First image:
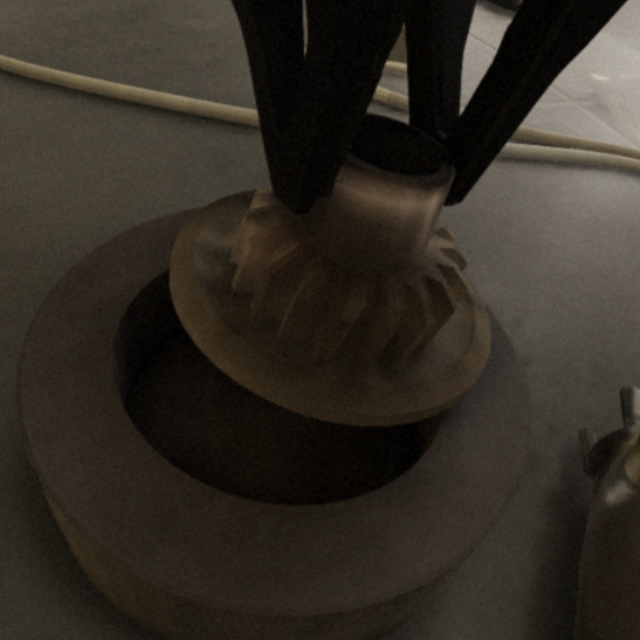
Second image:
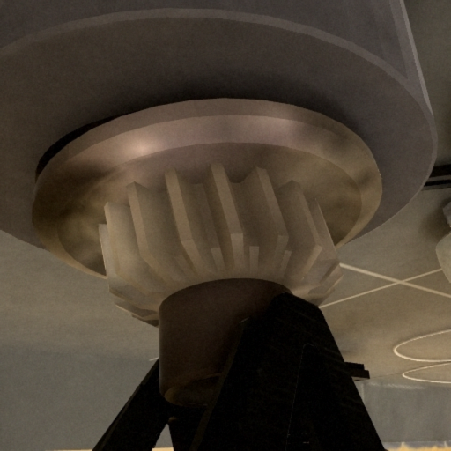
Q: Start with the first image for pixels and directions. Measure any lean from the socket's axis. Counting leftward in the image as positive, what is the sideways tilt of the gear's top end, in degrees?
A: -6°
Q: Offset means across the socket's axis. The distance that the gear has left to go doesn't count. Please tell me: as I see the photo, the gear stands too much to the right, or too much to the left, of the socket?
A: Too much to the right
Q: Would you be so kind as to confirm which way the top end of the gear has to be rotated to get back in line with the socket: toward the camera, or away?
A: Toward
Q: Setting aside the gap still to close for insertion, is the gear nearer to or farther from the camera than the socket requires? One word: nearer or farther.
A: farther
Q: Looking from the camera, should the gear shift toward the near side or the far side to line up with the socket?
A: Near side
